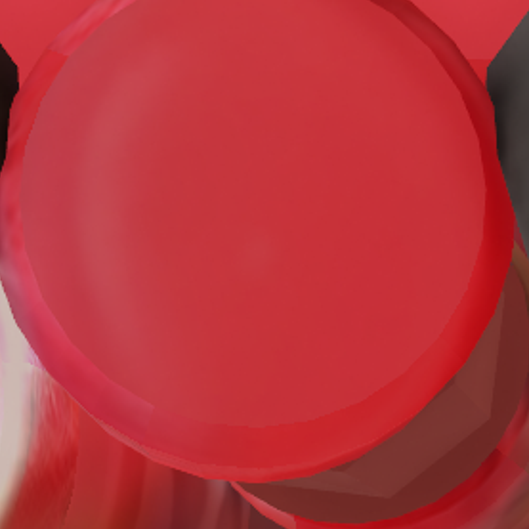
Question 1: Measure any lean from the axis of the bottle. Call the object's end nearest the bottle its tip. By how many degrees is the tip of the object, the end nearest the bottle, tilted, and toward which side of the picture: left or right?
13.7° to the left
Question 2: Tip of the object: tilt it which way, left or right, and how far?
13.7° to the right
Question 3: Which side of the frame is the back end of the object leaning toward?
Right
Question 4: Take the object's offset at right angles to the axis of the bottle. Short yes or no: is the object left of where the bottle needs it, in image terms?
Yes
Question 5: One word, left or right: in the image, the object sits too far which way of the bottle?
left
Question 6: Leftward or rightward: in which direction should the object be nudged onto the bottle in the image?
Rightward
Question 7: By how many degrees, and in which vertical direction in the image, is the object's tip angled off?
3.3° up
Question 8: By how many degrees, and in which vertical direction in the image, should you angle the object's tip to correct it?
3.3° down
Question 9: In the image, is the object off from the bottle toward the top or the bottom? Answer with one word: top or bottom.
top
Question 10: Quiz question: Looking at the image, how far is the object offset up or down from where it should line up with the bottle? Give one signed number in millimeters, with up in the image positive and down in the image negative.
+1.7 mm
